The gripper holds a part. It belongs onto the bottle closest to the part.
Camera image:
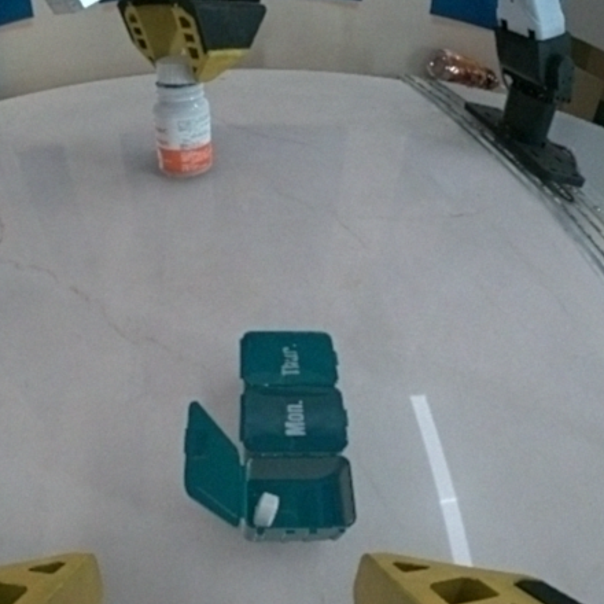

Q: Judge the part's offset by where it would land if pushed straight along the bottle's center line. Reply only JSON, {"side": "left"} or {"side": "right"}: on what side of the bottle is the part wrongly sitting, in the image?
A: {"side": "right"}
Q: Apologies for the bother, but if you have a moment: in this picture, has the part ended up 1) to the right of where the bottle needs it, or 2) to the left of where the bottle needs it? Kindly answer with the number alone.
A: 1
